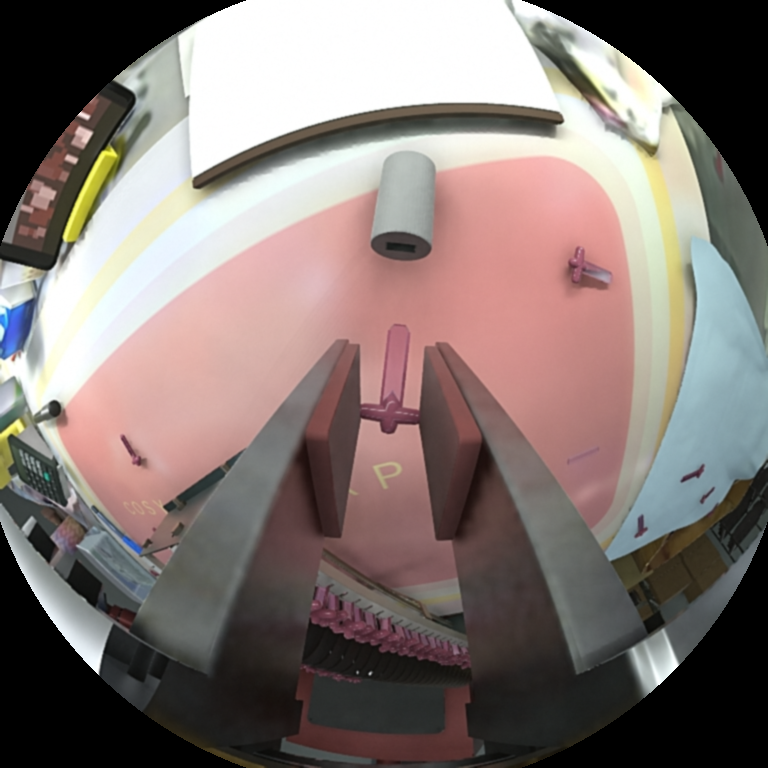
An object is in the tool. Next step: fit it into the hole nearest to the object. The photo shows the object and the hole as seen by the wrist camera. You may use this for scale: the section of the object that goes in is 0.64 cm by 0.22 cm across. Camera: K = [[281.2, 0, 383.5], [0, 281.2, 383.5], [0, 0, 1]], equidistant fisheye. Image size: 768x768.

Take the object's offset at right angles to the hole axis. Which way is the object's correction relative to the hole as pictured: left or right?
Left
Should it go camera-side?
No.
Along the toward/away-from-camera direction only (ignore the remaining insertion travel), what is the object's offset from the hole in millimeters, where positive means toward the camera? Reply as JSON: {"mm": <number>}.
{"mm": 4.4}
